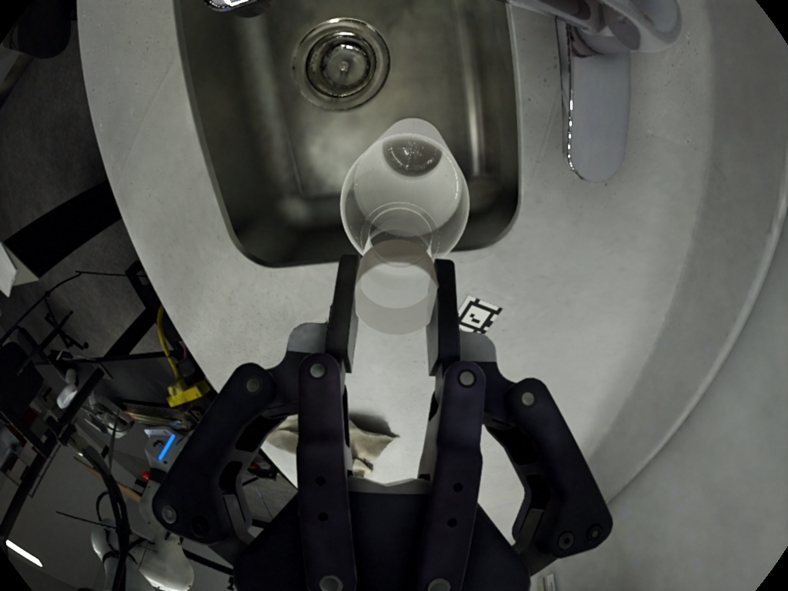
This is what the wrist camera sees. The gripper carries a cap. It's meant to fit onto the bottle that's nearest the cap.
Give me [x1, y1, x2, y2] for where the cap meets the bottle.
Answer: [280, 150, 480, 350]
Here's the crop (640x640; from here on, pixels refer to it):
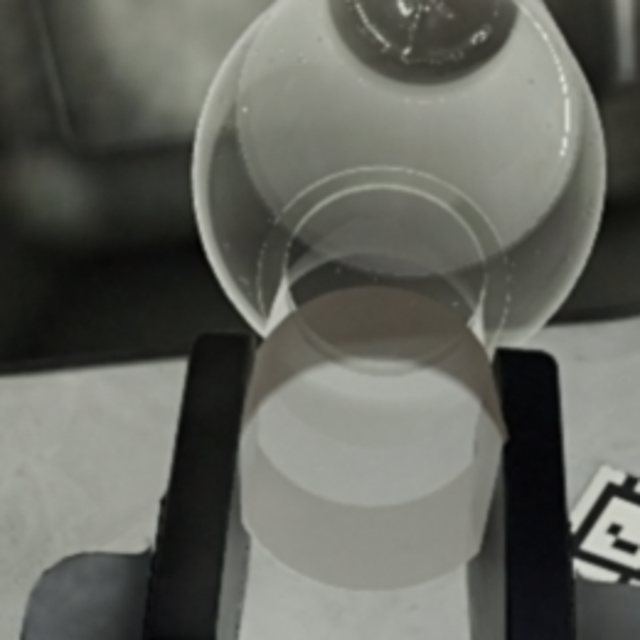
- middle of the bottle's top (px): [382, 291]
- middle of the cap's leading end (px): [371, 402]
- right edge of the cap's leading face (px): [495, 416]
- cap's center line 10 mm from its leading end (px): [372, 446]
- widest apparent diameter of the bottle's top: 253 px
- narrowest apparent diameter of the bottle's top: 228 px
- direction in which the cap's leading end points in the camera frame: [0.00, -0.53, 0.85]
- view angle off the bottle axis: 25°
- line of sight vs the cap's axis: 29°
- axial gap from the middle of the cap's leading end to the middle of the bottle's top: 18.4 mm
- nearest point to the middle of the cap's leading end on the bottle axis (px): [372, 359]
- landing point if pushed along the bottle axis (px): [381, 331]

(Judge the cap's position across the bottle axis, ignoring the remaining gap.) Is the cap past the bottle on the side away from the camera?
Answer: Yes

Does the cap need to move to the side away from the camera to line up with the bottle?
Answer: No

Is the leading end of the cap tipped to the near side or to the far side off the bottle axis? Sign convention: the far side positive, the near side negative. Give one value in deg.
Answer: +3

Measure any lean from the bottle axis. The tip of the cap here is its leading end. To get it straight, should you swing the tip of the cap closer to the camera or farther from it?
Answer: closer

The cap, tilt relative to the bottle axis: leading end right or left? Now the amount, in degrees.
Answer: left, 4°

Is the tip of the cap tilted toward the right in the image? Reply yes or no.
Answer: no
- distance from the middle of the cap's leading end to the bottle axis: 5.8 mm
